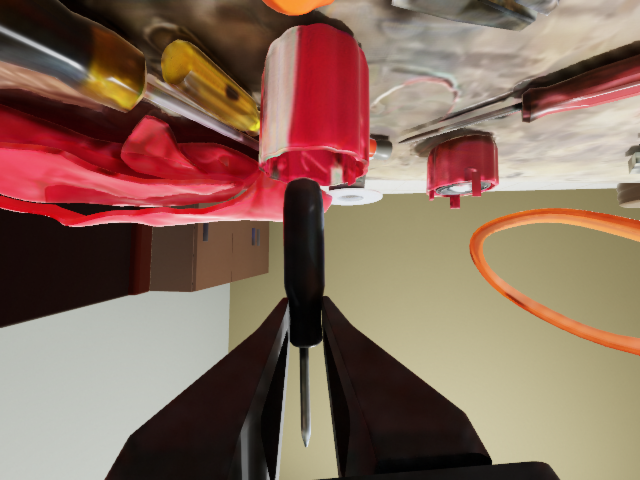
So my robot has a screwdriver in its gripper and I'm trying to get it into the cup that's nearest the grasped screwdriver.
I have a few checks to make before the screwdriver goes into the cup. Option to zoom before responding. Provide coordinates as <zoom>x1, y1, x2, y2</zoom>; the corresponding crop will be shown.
<zoom>190, 80, 430, 320</zoom>
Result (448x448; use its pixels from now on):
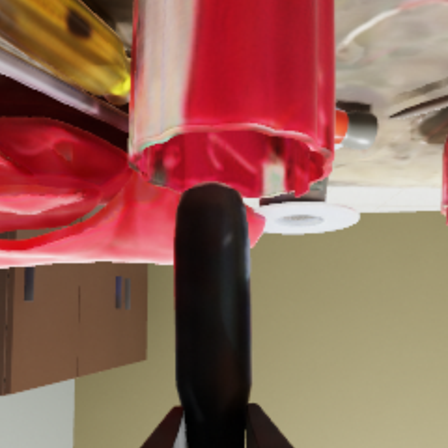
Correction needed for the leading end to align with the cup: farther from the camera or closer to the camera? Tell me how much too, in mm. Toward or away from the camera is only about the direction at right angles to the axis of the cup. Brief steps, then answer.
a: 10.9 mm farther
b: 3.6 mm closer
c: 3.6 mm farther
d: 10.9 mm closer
Leading end at [211, 187], cup at [232, 170]
Gap along the axis ≈ 0.8 mm
Pushed straight in, it lands at [211, 184]
Its miss has a component of 14.0 px farther from the camera
Scale that way ≈ 1.29 px/mm
Offset = 14.0 / 1.29 = 10.9 mm
Final answer: d
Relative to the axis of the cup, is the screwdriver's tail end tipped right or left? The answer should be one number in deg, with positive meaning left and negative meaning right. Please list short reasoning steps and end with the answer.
Leading end at [211, 187]
50 mm back along its center line: [215, 370]
If it were straight, that would be at [209, 370]
The difference has a component of 5.5 px right
At about 3.74 px/mm, that's 5.5 / 3.74 = 1.5 mm
Its tail end leans asin(1.5 / 50) = 2° that way, so its leading end points left
Final answer: -2
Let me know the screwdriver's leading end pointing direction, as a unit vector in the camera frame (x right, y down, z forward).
[-0.03, -1.00, 0.07]
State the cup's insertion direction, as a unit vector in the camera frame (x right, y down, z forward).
[0.00, -1.00, 0.06]
